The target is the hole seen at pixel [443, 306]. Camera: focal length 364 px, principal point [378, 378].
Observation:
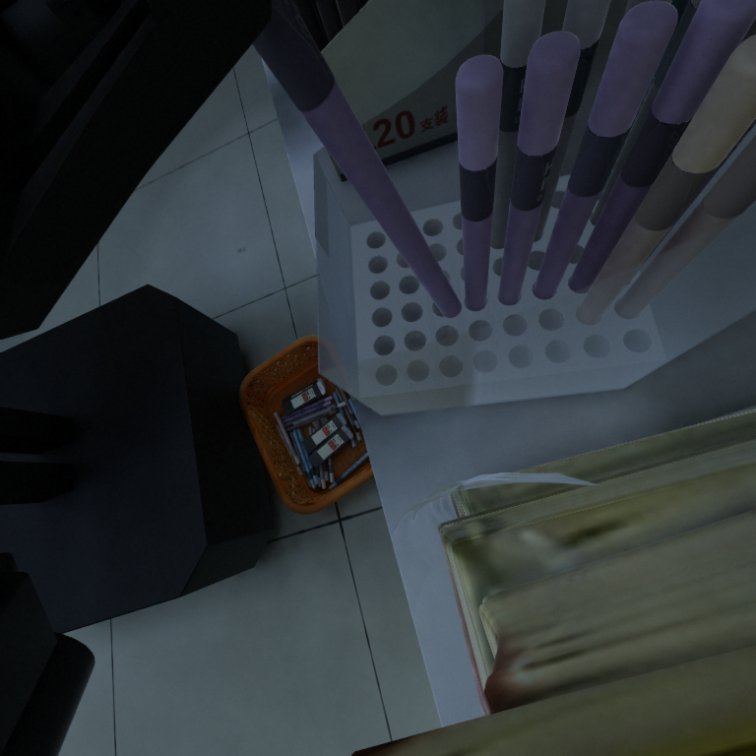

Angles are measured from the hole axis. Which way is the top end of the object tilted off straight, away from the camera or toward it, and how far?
Away from the camera, 2 degrees
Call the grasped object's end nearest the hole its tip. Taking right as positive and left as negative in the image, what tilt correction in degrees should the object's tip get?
-12°
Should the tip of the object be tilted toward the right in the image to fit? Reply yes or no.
no
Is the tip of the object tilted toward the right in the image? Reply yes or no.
yes
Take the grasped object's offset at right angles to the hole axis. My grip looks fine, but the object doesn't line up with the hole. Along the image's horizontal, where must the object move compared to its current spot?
To the left of it.
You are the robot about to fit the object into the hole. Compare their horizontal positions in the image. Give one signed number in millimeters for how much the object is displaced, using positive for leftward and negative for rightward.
-3.5 mm
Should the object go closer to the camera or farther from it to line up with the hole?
Farther
